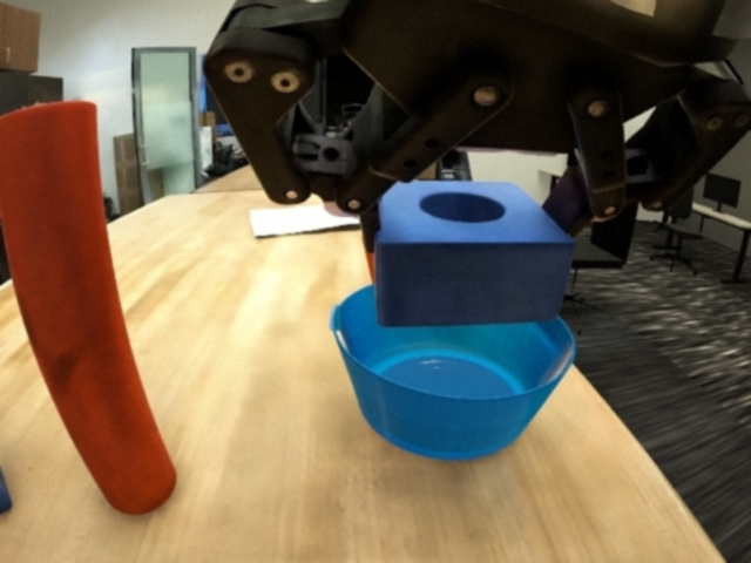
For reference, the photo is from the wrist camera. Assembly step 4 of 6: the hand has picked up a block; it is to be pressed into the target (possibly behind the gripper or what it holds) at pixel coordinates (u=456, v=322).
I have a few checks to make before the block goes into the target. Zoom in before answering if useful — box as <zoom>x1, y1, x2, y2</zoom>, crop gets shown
<zoom>210, 90, 620, 500</zoom>
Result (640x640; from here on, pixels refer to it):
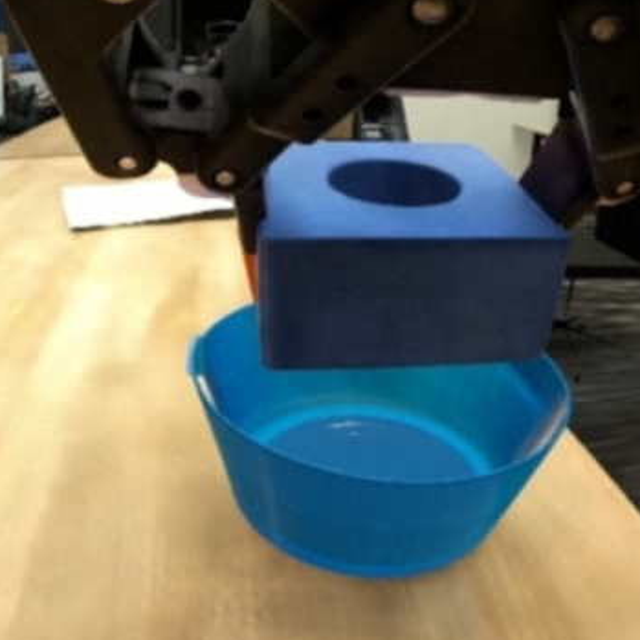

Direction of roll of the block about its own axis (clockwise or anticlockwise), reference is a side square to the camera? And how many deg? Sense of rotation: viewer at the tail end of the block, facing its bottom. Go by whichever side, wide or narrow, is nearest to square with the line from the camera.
Anticlockwise, 13°

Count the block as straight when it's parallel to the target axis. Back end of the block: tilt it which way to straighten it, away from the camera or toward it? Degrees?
Away from the camera, 9°

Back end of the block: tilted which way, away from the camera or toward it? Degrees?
Toward the camera, 9°

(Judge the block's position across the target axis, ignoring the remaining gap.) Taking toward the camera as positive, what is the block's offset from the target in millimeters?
-3.9 mm

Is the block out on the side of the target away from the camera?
Yes

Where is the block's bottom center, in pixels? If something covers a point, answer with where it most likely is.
(382, 294)

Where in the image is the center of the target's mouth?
(385, 362)

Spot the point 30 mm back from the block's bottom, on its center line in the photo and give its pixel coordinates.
(390, 202)

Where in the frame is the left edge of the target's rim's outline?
(206, 339)

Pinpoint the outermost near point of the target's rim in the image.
(371, 479)

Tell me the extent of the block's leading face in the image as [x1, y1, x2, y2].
[255, 240, 545, 375]

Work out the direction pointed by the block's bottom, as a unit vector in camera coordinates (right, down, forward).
[0.02, 0.86, 0.51]

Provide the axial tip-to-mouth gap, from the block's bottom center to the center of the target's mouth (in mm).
21.1 mm

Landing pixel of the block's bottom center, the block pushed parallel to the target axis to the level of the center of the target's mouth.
(375, 355)

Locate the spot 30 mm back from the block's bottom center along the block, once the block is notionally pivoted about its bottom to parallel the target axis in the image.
(391, 198)
